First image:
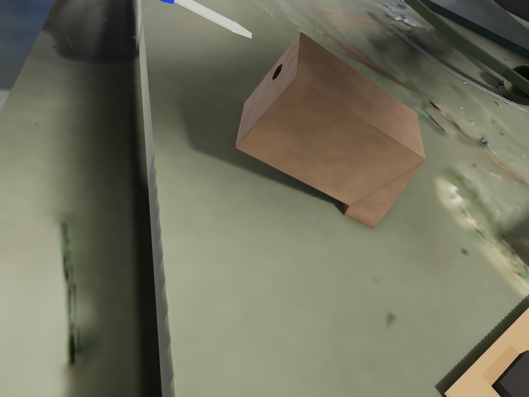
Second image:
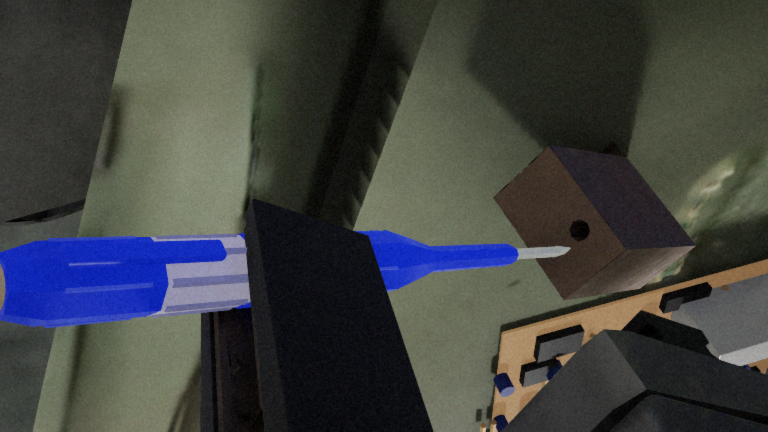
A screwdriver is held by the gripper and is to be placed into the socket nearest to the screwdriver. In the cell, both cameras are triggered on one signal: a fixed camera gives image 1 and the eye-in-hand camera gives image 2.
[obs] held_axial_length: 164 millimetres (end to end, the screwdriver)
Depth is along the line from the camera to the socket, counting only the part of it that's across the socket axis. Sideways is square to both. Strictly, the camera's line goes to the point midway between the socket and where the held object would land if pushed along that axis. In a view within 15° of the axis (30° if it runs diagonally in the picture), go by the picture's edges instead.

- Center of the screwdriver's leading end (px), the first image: (251, 35)
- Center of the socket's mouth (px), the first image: (277, 72)
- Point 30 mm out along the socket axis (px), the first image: (205, 26)
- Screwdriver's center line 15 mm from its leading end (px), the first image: (211, 15)
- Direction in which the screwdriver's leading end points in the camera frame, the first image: [0.88, 0.28, 0.40]
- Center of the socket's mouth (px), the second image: (579, 230)
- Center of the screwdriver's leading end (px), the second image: (568, 250)
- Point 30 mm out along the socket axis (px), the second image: (531, 230)
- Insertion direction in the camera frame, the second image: [0.63, 0.01, 0.78]
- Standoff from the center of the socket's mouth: 15.3 mm
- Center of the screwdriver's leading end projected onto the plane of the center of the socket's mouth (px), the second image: (591, 249)
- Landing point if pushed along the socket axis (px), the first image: (287, 59)
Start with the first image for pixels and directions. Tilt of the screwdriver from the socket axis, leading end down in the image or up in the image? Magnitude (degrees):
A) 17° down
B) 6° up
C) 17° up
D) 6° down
B
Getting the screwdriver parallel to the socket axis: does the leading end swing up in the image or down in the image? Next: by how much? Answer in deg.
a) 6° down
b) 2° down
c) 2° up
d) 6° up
a
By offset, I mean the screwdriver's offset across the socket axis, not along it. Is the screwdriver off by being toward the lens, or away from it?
Toward the lens, 4.1 mm.
